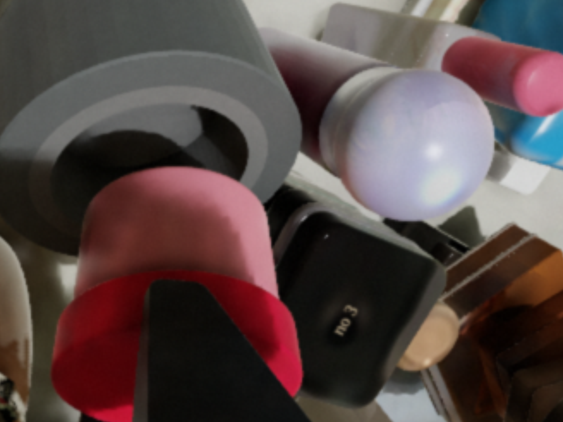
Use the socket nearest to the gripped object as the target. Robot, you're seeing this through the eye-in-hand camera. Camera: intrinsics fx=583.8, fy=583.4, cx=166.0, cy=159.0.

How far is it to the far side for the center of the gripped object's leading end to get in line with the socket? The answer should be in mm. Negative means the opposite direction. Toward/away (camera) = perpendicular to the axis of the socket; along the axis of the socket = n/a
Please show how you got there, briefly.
Leading end at (175, 226), socket at (151, 176)
Gap along the axis ≈ 9.7 mm
Pushed straight in, it lands at (167, 198)
Its miss has a component of 24.9 px to the far side
Scale that way ≈ 2.18 px/mm
Offset = 24.9 / 2.18 = 11.4 mm
=> -11.4
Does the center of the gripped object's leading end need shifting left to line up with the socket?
yes
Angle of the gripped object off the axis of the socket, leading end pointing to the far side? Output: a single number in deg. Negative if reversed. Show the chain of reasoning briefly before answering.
If it were straight, the gripped object would be seen about 58° from end-on
It's seen about 52° from end-on
Its back end leans 58 - 52 = 6° to the near side, so its leading end points to the far side
=> 6
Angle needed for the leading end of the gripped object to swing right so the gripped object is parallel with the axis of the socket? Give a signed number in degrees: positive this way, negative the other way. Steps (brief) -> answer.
Leading end at (175, 226)
10 mm back along its center line: (175, 257)
If it were straight, that would be at (183, 258)
The difference has a component of 7.7 px left
At about 3.87 px/mm, that's 7.7 / 3.87 = 2.0 mm
Its back end leans asin(2.0 / 10) = 12° that way, so its leading end points right
=> -12
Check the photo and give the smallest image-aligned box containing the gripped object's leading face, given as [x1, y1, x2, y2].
[84, 163, 266, 277]
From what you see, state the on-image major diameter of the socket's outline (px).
202
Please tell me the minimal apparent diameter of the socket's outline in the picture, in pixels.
124
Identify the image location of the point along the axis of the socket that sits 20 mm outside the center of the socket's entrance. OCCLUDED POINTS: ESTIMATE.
(167, 239)
